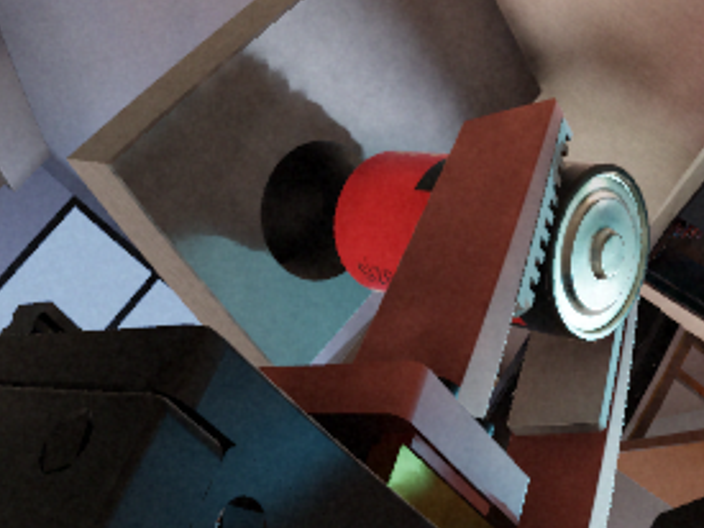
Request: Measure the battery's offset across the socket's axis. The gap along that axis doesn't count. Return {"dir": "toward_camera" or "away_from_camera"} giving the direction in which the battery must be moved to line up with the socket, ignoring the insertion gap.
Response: {"dir": "toward_camera"}
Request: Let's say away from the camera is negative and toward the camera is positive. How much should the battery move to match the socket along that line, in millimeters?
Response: +9.3 mm
